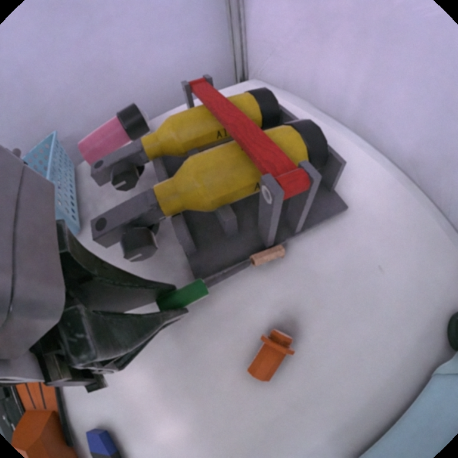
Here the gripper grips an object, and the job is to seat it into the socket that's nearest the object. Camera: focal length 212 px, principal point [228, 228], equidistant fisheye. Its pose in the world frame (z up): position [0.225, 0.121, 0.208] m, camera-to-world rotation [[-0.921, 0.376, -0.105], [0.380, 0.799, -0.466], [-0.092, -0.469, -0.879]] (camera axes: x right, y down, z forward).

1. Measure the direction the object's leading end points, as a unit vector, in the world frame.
[-0.96, -0.16, -0.23]
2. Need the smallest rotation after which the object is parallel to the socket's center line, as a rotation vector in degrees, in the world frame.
[2, 0, -8]
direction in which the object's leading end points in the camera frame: [0.85, -0.38, 0.37]
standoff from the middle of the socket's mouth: 1 mm
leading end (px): [250, 262]
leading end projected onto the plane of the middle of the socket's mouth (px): [251, 261]
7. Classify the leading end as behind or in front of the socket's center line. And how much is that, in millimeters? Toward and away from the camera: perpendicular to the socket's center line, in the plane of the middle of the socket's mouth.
Hard to tell from this view: probably between 4 mm in front and 7 mm behind. I'd look again from closer, or from another side.
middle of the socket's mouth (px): [252, 261]
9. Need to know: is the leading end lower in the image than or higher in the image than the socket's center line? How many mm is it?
0 mm
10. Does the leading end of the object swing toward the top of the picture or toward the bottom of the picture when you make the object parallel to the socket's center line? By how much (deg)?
down, 8°
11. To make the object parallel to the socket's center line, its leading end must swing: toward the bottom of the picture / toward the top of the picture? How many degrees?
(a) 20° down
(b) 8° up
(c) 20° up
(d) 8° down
d
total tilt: 8°
